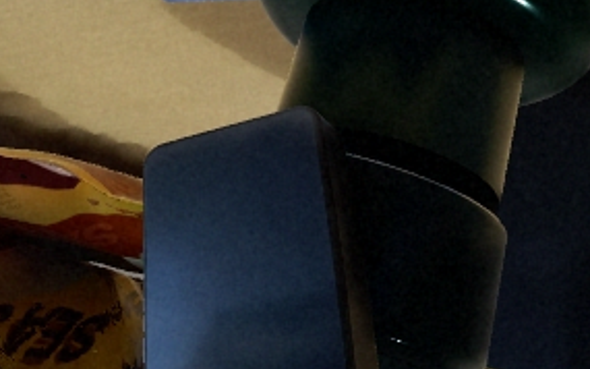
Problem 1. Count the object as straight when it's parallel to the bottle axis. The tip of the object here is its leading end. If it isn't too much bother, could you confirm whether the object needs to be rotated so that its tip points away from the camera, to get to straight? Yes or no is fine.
Yes

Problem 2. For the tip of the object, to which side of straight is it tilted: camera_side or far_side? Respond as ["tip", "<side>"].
["tip", "camera_side"]

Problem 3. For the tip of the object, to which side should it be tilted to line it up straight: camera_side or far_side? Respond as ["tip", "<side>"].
["tip", "far_side"]

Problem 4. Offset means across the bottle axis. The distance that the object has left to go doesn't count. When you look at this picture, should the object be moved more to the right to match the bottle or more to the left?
right

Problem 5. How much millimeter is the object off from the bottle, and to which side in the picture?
3 mm to the left
